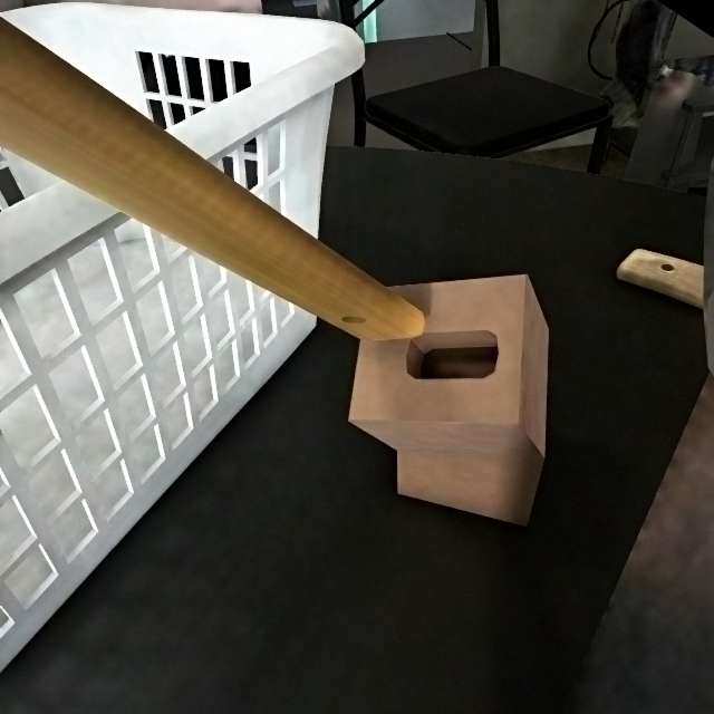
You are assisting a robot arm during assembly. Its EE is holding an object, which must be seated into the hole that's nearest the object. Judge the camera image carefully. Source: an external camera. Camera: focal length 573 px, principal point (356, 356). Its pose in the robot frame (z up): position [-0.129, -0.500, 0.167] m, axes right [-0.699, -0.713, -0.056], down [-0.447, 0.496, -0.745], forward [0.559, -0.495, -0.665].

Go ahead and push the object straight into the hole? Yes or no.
No. Swing the object's back end 4.7° right and 6.6° up in the image, pivoting on its leading end. Shift the object 12.7 mm right and 7.3 mm down in the image. Then push it straight in.
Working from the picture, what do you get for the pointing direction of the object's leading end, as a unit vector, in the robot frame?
[0.01, -0.65, -0.76]
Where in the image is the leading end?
(393, 328)
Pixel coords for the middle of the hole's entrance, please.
(450, 354)
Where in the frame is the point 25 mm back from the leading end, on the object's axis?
(344, 297)
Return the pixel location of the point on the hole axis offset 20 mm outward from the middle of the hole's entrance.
(424, 322)
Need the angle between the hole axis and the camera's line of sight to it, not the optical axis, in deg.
27.8
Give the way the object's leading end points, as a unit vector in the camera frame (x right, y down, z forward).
[0.50, 0.24, 0.83]
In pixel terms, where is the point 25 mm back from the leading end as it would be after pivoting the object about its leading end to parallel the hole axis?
(351, 283)
